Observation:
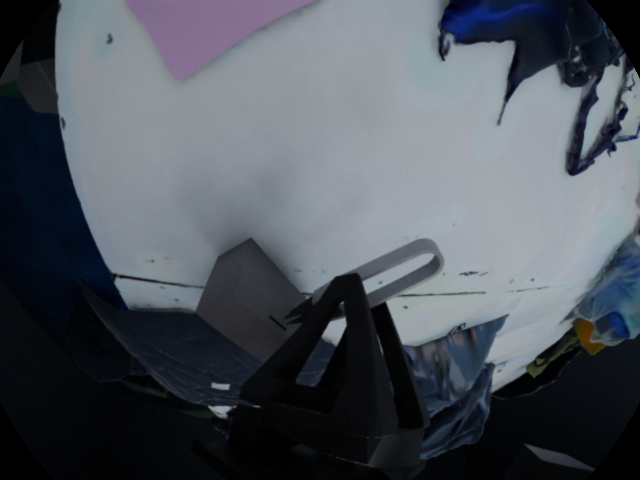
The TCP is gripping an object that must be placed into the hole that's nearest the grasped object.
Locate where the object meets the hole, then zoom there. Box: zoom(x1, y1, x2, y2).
zoom(240, 270, 340, 370)
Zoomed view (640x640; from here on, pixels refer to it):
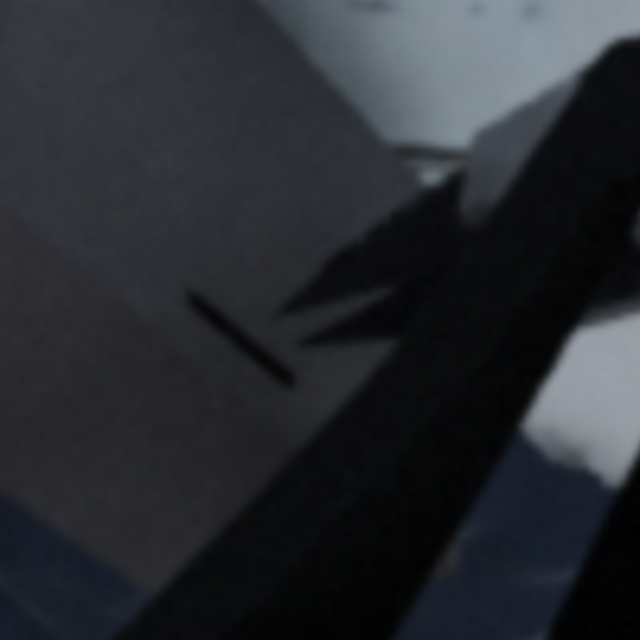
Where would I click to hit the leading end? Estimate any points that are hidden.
[281, 332]
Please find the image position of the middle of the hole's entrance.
[242, 341]
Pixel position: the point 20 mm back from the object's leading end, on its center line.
[432, 274]
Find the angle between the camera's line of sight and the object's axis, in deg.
52°
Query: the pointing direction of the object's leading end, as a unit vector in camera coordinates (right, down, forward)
[-0.81, 0.45, 0.38]
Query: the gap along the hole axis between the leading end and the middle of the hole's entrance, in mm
5 mm
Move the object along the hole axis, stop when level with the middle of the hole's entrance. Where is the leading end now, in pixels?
[243, 346]
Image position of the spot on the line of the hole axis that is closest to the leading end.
[280, 327]
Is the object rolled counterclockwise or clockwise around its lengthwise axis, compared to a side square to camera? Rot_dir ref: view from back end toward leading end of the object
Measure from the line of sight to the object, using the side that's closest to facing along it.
counterclockwise
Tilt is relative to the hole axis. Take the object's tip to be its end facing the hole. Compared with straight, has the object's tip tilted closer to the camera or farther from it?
Farther from the camera.
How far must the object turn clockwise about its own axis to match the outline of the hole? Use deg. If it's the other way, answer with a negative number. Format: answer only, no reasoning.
-11
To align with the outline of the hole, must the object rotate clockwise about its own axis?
no
